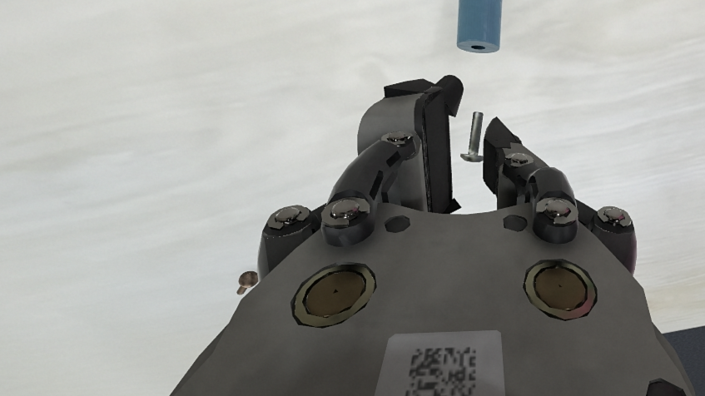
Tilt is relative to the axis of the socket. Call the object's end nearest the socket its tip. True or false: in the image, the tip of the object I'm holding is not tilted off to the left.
True
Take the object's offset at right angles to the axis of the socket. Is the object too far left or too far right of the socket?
right
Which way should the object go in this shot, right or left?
It should go left.
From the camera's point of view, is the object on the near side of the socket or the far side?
The far side.
